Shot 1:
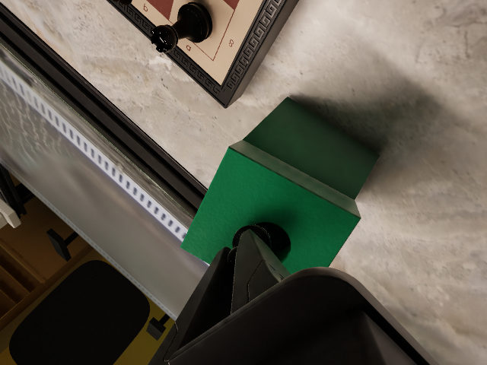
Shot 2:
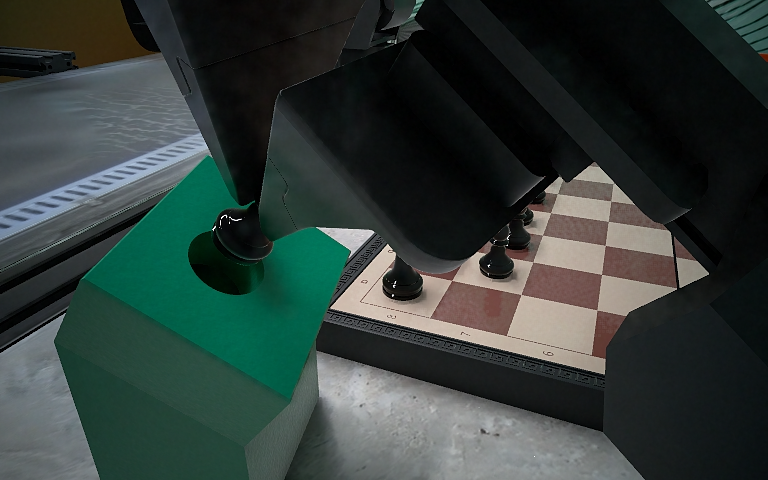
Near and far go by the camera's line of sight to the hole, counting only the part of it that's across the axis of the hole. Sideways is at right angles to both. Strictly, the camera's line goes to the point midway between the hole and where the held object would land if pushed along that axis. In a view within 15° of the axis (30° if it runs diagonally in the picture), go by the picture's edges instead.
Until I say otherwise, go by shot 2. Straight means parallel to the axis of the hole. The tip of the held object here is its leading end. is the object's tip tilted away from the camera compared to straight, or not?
no
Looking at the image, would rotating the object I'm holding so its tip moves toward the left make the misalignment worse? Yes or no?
Yes
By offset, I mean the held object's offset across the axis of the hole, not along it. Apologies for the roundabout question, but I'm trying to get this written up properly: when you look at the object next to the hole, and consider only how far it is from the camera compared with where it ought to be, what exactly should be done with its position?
Move it closer to the camera
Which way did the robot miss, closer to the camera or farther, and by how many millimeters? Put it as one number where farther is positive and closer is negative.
+5.2 mm
